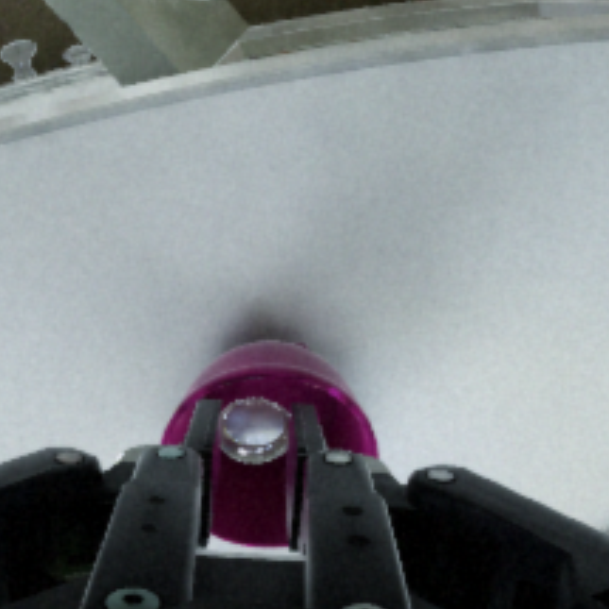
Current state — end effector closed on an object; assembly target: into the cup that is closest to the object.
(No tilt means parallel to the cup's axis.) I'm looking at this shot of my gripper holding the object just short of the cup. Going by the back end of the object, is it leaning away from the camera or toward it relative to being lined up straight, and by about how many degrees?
Away from the camera, 8.5°

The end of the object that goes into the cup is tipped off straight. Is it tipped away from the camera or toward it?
toward

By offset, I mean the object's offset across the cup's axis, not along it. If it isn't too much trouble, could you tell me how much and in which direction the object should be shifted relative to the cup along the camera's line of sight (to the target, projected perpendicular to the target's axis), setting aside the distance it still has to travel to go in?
16.6 mm away from the camera

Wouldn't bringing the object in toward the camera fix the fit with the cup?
No

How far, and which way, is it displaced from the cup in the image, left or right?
3.9 mm left
